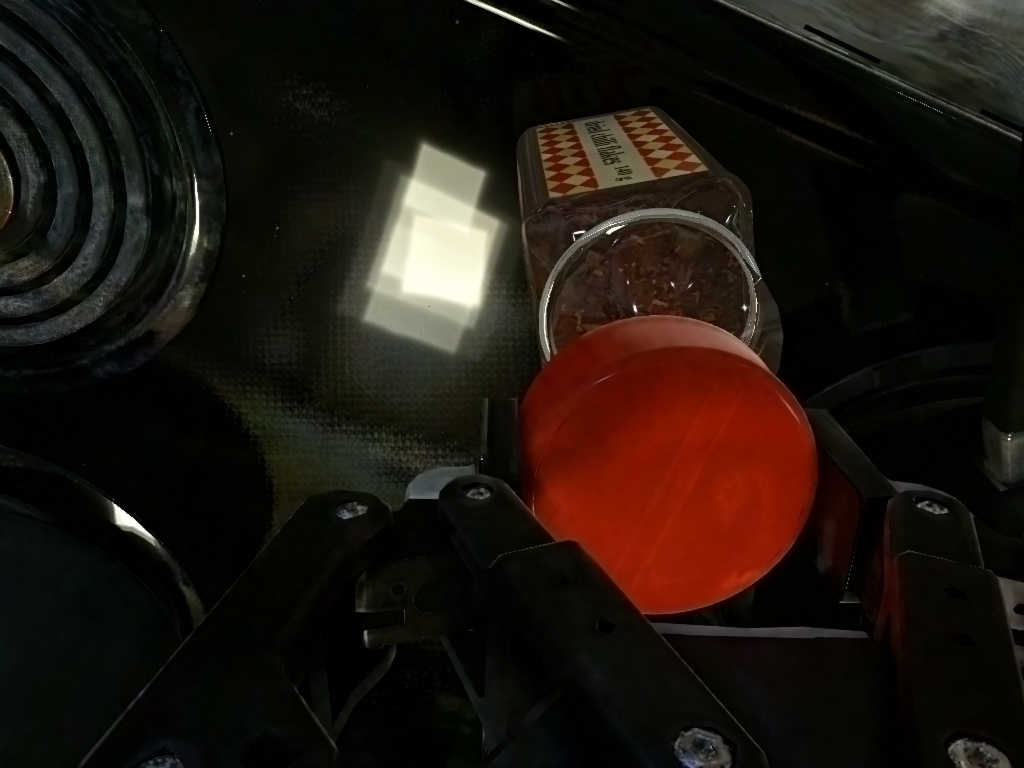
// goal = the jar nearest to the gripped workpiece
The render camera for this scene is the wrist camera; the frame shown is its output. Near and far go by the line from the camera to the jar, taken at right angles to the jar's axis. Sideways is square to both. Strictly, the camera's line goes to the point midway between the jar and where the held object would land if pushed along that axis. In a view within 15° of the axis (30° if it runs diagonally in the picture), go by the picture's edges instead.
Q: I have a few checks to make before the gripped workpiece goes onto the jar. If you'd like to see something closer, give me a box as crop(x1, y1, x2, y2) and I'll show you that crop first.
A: crop(380, 170, 960, 750)
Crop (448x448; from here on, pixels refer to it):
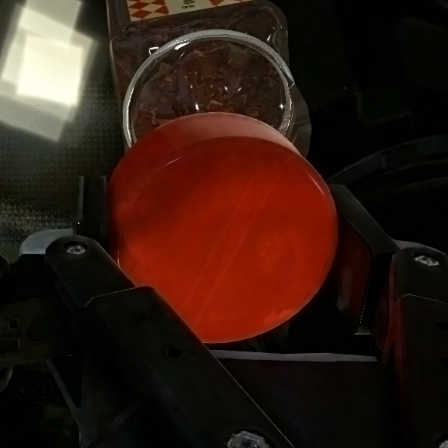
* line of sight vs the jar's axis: 28 degrees
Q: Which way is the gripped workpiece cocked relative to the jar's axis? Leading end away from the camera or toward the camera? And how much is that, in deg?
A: away, 5 degrees
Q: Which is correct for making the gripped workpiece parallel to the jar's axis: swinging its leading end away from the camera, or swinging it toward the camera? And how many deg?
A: toward, 5 degrees
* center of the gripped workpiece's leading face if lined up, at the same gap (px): (232, 170)
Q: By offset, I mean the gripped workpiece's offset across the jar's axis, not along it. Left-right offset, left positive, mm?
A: 10 mm
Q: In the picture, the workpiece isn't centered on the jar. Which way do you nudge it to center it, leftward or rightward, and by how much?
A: Rightward, 10 mm
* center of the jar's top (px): (221, 143)
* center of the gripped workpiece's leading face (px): (206, 211)
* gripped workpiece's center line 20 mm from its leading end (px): (224, 246)
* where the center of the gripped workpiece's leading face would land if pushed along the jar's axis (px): (198, 182)
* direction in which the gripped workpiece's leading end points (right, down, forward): [-0.05, -0.35, 0.93]
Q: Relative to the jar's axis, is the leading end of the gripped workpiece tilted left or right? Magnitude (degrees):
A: left, 5 degrees
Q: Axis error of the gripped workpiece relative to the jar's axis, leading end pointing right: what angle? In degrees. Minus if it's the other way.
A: -5
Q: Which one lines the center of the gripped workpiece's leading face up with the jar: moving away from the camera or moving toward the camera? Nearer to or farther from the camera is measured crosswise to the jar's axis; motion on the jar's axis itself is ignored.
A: toward
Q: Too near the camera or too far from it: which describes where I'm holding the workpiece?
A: Too far from it.
